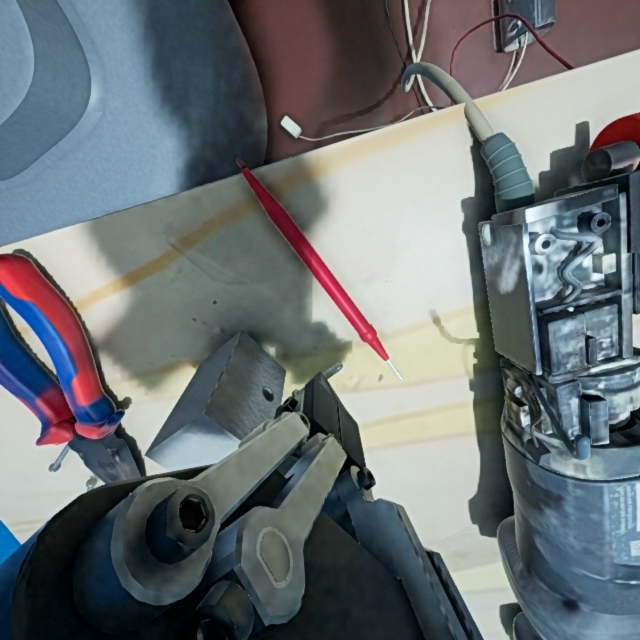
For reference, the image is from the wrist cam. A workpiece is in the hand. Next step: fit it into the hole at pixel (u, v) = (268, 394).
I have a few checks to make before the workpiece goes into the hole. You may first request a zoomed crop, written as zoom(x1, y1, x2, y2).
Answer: zoom(230, 340, 360, 470)
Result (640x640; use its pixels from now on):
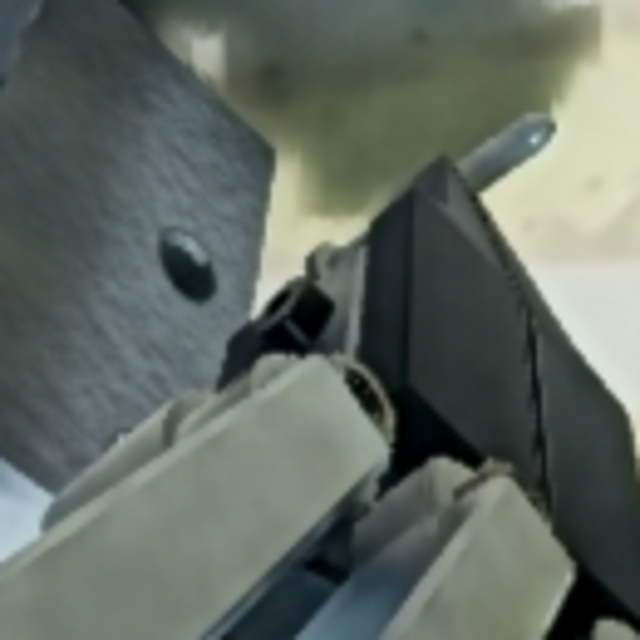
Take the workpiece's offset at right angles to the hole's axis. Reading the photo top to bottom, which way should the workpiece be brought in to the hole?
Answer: Toward the top
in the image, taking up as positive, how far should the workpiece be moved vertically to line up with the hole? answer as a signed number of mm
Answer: +9.0 mm
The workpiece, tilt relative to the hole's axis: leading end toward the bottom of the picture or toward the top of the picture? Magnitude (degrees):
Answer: Down, 2°
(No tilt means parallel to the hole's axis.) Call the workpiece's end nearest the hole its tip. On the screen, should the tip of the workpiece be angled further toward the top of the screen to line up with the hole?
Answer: Yes
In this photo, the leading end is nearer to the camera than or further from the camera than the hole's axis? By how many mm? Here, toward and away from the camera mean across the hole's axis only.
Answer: Further, 6.5 mm
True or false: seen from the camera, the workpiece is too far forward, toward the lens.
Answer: False
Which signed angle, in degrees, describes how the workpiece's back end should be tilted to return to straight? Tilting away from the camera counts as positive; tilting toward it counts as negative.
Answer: +4°
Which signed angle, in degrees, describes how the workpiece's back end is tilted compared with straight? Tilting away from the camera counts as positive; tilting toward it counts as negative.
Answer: -4°
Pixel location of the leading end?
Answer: [320, 284]
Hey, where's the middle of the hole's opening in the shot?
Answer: [188, 267]
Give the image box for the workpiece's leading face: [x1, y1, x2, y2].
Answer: [296, 254, 342, 314]
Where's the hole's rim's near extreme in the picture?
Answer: [168, 278]
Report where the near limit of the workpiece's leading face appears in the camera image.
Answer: [305, 295]
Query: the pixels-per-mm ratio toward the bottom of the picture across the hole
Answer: 9.7
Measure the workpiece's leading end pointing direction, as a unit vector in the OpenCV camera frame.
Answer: [-0.74, 0.59, 0.33]
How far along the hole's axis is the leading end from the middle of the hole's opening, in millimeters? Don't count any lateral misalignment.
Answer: 8.4 mm
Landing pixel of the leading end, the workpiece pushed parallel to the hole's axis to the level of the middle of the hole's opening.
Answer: [261, 322]
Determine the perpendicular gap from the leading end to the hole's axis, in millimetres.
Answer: 11.1 mm
